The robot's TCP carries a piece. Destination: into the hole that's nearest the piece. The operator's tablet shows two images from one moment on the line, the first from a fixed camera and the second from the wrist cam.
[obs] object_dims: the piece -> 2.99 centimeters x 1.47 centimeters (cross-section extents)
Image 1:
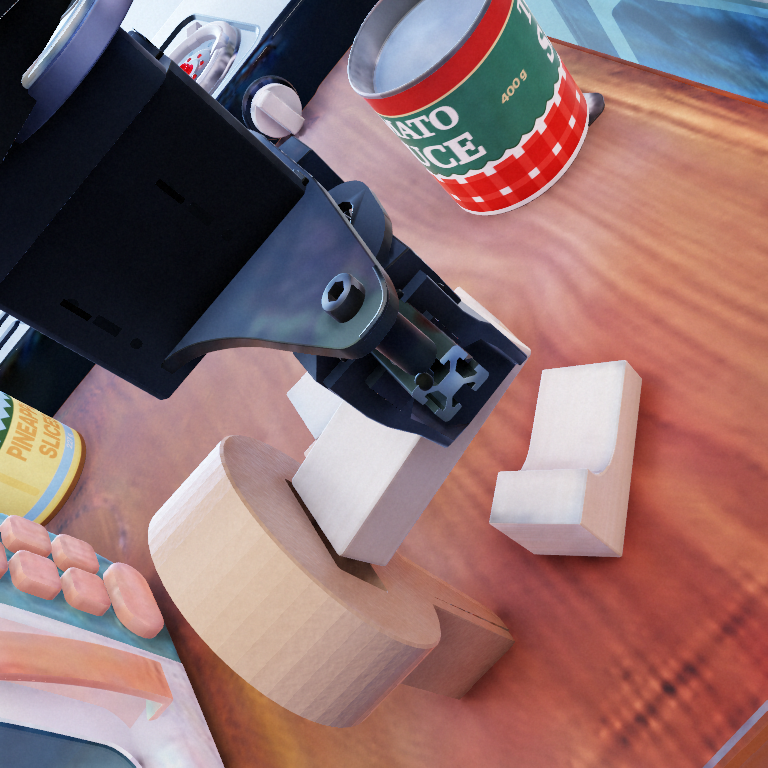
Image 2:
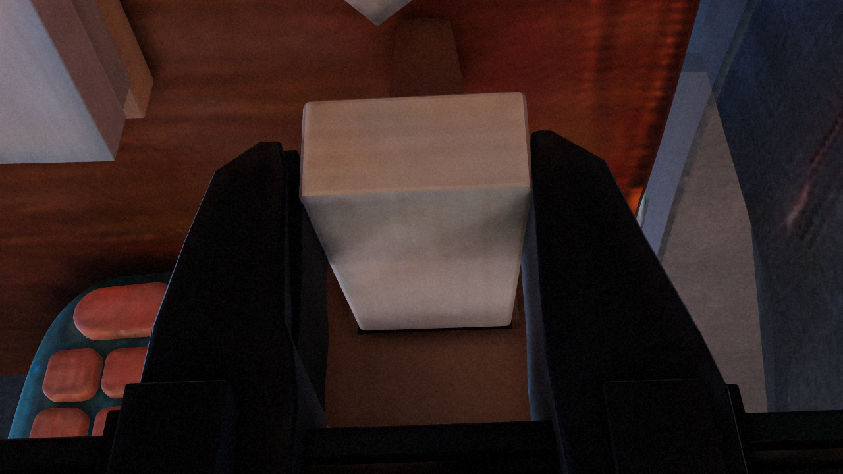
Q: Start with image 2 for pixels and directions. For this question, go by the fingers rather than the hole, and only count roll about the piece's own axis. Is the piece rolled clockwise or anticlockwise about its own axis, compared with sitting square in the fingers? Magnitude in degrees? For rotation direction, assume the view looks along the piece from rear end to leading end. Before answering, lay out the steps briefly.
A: Across its leading end, its midline runs from (360, 296) to (508, 291)
Square in the fingers, that would run from (360, 297) to (508, 290)
So it's rolled about 0°
Final answer: 0°
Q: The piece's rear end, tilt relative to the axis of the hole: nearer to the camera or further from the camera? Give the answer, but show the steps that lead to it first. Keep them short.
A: Leading end at (434, 293)
50 mm back along its center line: (419, 181)
If it were straight, that would be at (427, 125)
The difference has a component of 50.8 px nearer to the camera
At about 5.31 px/mm, that's 50.8 / 5.31 = 9.6 mm
Its rear end leans asin(9.6 / 50) = 11° that way, so its leading end points further from the camera
Final answer: nearer
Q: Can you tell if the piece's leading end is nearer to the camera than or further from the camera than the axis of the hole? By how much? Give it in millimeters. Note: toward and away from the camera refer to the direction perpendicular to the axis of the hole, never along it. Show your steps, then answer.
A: Image 2: leading end at (434, 293), hole at (433, 289)
Image 1: leading end at (335, 524), hole at (334, 533)
Let g be the gap along the axis, d the offset away from image 2's camera, and s the offset to the right in image 2
s ≈ 0.3 mm
In image 2 it looks -0.8 mm out along the axis: 0.5 g + 0.87 d = -0.8
In image 1 it looks 1.8 mm out along the axis: 0.97 g + 0.19 d - 0.18 s = 1.8
Solving: g = 2.4 mm, d = -2.3 mm
Final answer: 2.3 mm nearer
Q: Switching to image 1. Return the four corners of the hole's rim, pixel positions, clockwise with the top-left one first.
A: (283, 477), (331, 504), (389, 593), (338, 568)
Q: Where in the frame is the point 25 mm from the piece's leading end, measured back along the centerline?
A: (391, 440)
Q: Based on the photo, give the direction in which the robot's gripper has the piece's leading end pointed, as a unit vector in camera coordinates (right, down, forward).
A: [-0.53, 0.82, 0.20]
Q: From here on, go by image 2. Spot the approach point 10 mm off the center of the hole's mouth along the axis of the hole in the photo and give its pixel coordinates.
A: (431, 264)
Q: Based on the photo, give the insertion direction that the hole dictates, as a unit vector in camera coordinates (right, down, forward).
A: [0.04, 0.56, 0.83]
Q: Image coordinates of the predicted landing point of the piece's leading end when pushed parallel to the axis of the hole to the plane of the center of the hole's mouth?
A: (434, 299)
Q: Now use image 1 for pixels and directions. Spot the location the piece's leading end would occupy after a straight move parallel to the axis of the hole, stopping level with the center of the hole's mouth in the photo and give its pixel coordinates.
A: (329, 531)
